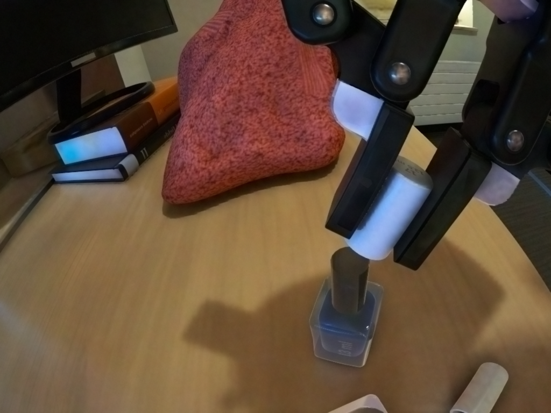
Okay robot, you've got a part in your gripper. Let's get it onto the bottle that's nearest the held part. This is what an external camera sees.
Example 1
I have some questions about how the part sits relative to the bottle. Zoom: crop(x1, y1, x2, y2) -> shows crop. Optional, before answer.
crop(290, 150, 450, 310)
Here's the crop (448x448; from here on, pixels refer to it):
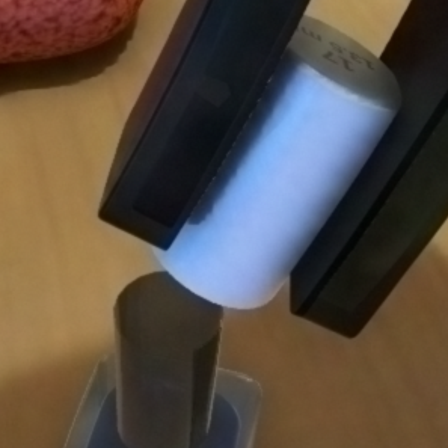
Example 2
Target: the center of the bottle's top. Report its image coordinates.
(168, 310)
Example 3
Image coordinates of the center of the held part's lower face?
(213, 252)
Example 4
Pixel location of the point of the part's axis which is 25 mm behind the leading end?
(324, 72)
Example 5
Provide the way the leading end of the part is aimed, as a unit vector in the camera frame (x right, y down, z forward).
[-0.28, 0.76, 0.58]
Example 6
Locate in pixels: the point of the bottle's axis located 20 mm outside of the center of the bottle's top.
(170, 183)
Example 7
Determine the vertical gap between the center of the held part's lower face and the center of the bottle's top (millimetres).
7.0 mm
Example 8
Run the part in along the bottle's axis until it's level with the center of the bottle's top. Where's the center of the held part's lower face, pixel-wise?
(210, 293)
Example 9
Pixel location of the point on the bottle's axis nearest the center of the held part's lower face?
(169, 271)
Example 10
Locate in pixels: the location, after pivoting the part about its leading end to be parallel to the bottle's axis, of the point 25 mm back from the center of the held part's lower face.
(222, 67)
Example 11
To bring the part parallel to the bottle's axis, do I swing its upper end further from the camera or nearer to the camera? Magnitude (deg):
Nearer, 8.0°
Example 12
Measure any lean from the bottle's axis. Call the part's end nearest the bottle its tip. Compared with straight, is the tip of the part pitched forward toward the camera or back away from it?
The tip is pitched forward toward the camera.
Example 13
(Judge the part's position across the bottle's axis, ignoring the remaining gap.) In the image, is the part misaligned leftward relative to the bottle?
No
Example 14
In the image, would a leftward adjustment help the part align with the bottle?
Yes
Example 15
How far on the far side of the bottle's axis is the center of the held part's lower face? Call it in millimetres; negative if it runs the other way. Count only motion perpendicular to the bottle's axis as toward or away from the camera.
3.1
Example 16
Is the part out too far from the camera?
Yes
